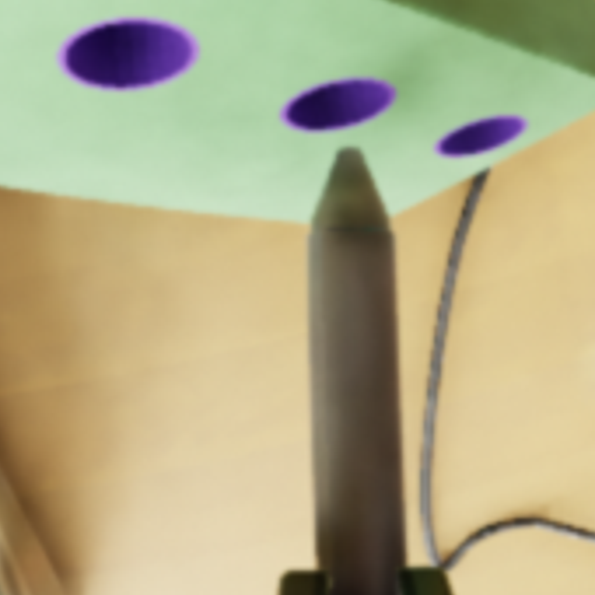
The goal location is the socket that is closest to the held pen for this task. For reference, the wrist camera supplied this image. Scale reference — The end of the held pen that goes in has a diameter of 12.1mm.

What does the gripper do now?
Tilt the held pen's back end 12° right and 9° toward the camera, pivoting on its leading end. Then guide it straight in.
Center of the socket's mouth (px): (338, 106)
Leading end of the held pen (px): (349, 146)
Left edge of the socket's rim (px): (286, 117)
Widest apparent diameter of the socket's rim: 106 px
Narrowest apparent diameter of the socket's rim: 44 px
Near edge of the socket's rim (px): (333, 83)
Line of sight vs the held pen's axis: 78°
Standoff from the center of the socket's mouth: 6.5 mm
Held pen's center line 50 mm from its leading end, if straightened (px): (439, 506)
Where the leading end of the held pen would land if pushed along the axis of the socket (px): (339, 105)
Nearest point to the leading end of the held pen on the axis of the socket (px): (348, 147)
